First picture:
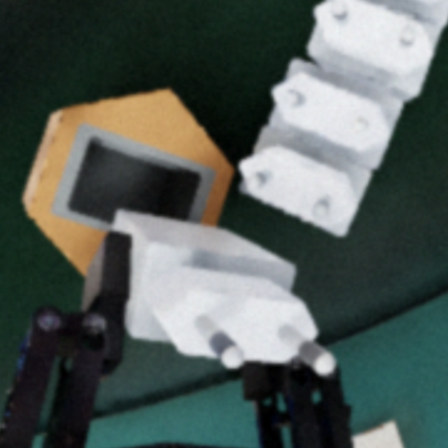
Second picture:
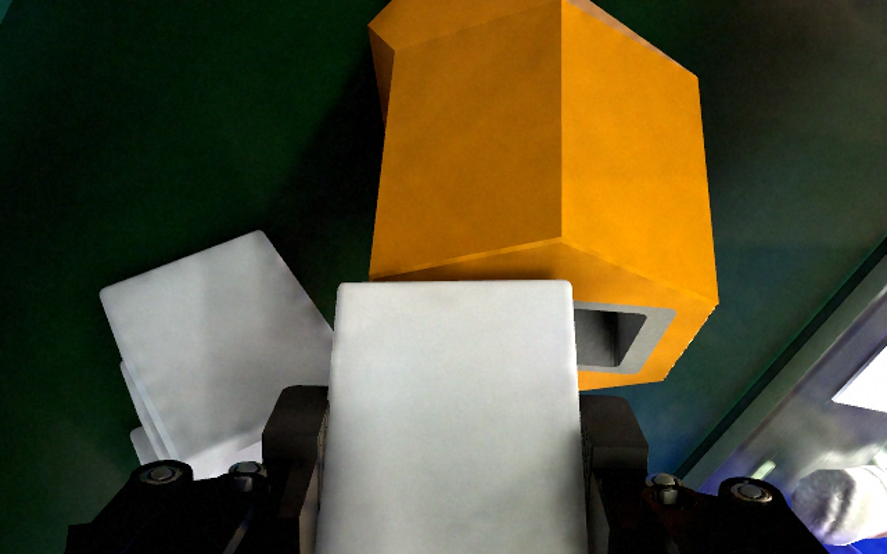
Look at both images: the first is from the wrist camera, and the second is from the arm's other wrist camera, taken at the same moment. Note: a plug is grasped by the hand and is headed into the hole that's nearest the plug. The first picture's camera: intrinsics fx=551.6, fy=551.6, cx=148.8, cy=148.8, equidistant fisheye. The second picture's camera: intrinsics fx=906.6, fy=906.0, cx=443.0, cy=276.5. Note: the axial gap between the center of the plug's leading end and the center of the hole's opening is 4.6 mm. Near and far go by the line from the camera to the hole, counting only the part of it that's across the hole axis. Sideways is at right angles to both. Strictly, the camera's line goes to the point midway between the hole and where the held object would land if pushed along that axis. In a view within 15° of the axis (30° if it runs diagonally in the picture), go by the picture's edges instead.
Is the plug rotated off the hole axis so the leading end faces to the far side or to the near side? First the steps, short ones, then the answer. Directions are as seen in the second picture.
If it were straight, the plug would be seen about 64° from end-on
It's seen about 61° from end-on
Its back end leans 64 - 61 = 3° to the near side, so its leading end points to the far side
Answer: Far side
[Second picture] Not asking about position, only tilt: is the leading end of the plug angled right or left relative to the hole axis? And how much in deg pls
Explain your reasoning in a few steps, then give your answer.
Leading end at (456,313)
30 mm back along its center line: (454,488)
If it were straight, that would be at (446,490)
The difference has a component of 8.7 px right
At about 6.63 px/mm, that's 8.7 / 6.63 = 1.3 mm
Its back end leans asin(1.3 / 30) = 2° that way, so its leading end points left
Answer: 2° left
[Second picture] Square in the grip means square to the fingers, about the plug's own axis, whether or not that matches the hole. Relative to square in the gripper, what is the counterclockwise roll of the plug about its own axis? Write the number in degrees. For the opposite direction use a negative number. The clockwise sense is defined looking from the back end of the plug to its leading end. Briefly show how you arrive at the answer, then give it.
Across its leading end, its midline runs from (347,314) to (567,311)
Square in the fingers, that would run from (346,310) to (567,315)
So it's rolled about 4° counterclockwise
Answer: +4
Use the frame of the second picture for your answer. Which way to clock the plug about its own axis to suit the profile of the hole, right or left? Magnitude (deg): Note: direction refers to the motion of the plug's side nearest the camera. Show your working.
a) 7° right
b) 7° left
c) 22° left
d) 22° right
Across its leading end, its midline runs from (347,314) to (567,311)
Matched to the hole, that would run from (346,308) to (566,318)
So it's rolled about 7° left
Answer: a
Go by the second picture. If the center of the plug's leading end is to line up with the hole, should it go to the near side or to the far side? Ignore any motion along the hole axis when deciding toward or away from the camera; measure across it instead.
Far side
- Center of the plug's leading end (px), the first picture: (166,254)
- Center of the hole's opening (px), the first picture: (136,191)
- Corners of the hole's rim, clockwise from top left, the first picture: (91,134), (202,174), (179,244), (66,209)
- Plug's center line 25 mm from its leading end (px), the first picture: (188,275)
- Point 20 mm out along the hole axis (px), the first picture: (153,197)
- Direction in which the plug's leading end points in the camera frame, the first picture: [-0.21, -0.04, 0.98]
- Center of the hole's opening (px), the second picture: (530,334)
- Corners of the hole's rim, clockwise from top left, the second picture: (430,296), (649,314), (618,367), (424,352)
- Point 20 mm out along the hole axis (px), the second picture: (528,438)
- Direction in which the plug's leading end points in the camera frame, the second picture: [0.02, -0.86, 0.52]
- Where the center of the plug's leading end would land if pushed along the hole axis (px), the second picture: (458,288)
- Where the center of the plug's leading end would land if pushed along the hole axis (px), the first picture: (162,252)
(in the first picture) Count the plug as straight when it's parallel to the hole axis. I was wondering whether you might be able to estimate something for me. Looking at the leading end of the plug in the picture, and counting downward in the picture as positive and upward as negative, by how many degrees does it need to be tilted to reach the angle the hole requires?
+3°
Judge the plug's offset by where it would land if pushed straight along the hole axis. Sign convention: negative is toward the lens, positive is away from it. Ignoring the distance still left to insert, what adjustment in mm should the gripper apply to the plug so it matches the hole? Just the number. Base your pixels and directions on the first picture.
-17.0
